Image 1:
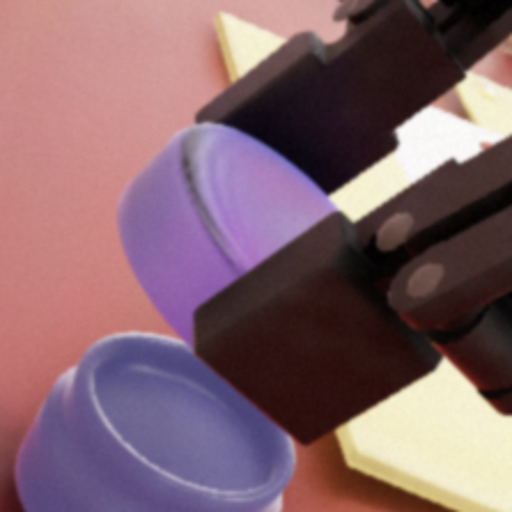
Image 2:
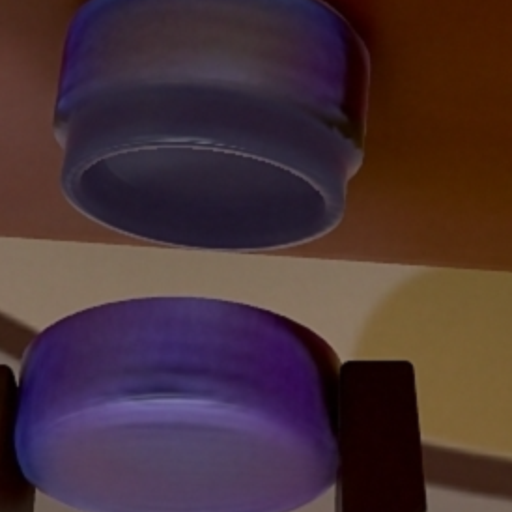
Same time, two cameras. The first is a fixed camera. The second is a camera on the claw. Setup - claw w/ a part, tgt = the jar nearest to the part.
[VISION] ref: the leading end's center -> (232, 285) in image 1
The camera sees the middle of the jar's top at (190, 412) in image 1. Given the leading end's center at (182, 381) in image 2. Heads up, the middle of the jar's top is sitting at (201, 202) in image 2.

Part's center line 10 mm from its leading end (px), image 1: (288, 233)
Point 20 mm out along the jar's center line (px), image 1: (261, 294)
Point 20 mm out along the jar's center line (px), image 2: (183, 378)
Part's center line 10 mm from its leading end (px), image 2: (179, 465)
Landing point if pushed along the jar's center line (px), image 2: (199, 214)
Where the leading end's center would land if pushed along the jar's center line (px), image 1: (164, 401)

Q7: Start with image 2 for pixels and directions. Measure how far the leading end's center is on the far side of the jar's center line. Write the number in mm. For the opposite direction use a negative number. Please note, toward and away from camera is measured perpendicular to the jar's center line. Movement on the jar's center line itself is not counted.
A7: 3.7

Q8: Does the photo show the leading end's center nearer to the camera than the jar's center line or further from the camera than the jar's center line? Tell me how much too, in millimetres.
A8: Further, 3.7 mm

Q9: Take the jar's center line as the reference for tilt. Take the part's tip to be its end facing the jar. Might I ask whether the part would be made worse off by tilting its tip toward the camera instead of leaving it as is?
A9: No

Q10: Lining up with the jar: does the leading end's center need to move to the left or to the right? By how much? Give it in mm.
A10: Right, 0.1 mm

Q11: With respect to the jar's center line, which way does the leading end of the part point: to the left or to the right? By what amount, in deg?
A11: Left, 3.7°

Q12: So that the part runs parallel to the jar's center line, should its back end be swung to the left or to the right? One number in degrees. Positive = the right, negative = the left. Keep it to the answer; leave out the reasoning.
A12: -3.7

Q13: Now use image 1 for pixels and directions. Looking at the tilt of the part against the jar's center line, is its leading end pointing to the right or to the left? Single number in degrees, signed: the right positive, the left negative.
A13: -14.6

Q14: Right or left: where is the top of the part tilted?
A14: right
